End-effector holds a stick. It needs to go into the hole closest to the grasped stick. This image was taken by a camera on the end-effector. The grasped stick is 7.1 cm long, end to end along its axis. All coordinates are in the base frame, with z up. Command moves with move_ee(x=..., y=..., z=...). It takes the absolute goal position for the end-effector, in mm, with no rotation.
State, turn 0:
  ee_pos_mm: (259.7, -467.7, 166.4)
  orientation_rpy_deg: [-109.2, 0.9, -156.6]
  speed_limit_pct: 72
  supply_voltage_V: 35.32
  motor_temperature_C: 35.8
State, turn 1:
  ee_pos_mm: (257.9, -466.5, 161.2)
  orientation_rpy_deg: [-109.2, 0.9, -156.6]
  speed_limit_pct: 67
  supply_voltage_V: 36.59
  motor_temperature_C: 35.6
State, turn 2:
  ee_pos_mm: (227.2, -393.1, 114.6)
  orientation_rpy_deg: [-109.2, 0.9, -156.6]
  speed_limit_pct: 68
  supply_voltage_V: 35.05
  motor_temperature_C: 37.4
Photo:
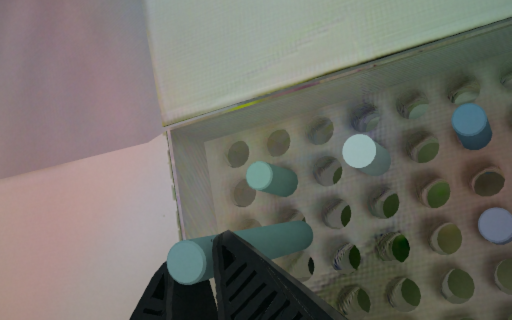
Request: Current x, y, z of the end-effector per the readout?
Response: (227.2, -393.1, 114.6)
